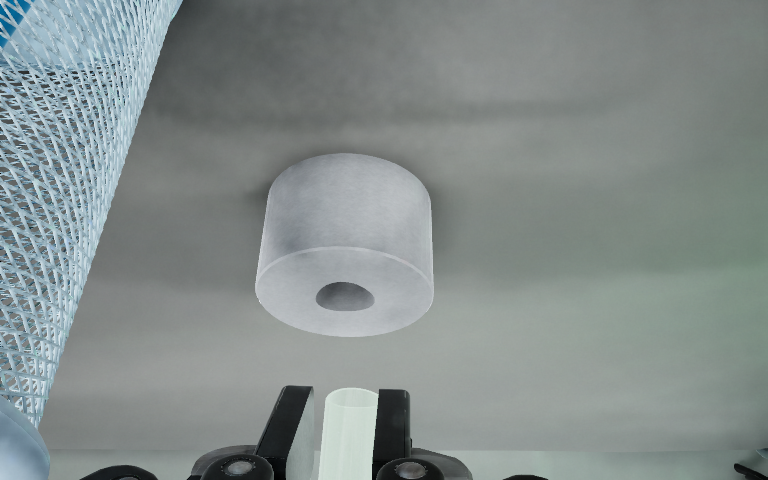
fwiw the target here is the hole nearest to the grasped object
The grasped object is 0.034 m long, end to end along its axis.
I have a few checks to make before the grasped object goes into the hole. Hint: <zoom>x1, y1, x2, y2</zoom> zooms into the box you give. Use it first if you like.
<zoom>180, 180, 480, 480</zoom>
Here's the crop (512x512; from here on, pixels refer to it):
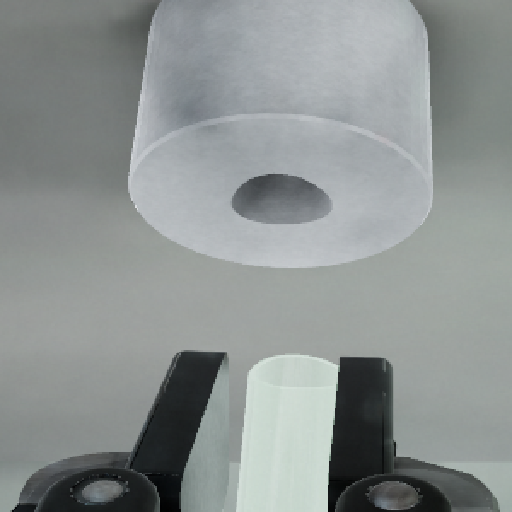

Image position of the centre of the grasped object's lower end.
[299, 373]

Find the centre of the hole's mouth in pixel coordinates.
[281, 201]

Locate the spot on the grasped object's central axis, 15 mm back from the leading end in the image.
[292, 476]

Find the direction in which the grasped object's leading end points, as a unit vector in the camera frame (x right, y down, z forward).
[0.04, -0.83, 0.55]

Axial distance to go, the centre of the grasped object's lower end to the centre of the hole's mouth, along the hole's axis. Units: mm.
26.1 mm

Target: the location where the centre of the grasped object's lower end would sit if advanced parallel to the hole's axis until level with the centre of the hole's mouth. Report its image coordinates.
[305, 218]

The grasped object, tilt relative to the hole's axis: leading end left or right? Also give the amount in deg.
Right, 1 deg

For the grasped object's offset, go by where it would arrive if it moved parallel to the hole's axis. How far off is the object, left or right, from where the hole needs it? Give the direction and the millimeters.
4.0 mm right

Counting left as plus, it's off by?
-4.0 mm

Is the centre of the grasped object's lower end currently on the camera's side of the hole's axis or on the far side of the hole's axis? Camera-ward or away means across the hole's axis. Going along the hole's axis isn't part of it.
Far side
